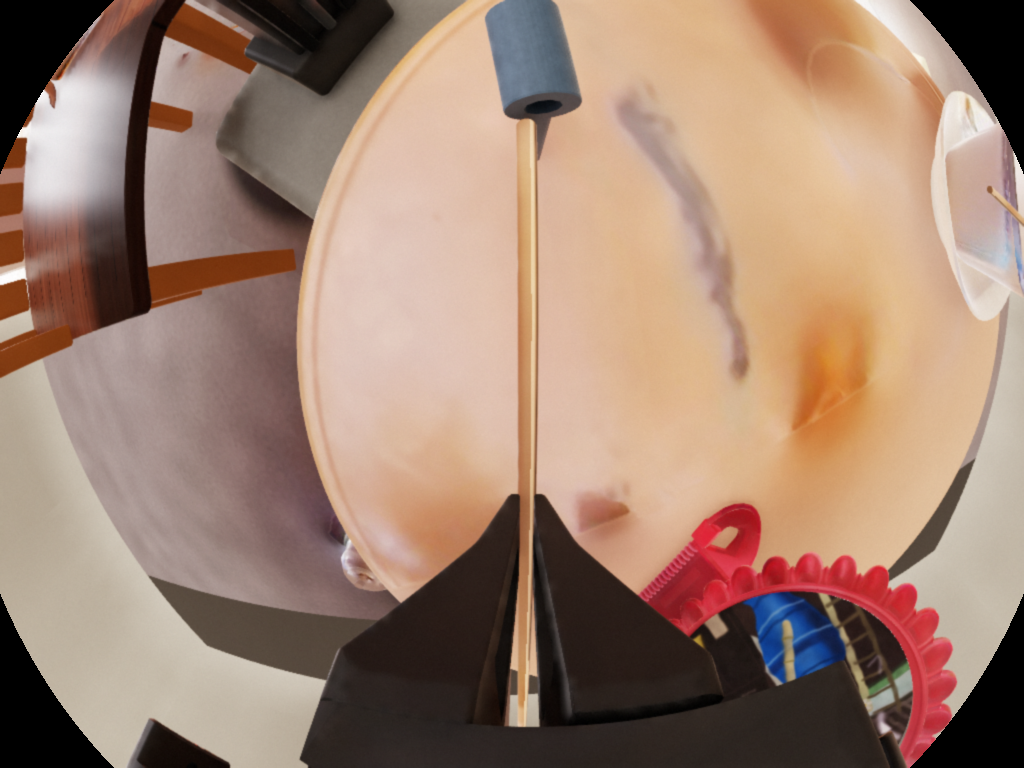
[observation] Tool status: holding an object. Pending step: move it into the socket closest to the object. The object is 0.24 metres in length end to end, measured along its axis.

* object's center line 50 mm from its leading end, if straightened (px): (554,290)
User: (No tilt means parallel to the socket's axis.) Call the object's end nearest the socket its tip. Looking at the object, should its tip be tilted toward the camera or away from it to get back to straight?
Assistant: toward
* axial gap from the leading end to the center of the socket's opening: 2 mm
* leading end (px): (526,122)
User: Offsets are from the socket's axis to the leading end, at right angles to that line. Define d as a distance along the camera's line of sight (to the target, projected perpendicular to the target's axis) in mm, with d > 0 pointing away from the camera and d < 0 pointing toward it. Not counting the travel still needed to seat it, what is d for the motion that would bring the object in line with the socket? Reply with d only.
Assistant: -6
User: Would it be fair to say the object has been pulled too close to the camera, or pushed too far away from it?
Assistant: pushed
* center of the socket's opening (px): (543,107)
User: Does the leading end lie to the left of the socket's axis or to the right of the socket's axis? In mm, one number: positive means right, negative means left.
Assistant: -5
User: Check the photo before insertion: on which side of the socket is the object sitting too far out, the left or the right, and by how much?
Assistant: The left, 5 mm
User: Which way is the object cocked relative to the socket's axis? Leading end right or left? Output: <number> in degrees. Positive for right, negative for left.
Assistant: 8
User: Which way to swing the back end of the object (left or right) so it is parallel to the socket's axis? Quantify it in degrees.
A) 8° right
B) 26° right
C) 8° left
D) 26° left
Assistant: A
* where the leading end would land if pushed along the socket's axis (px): (525,116)
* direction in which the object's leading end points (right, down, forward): [0.00, -0.99, -0.17]
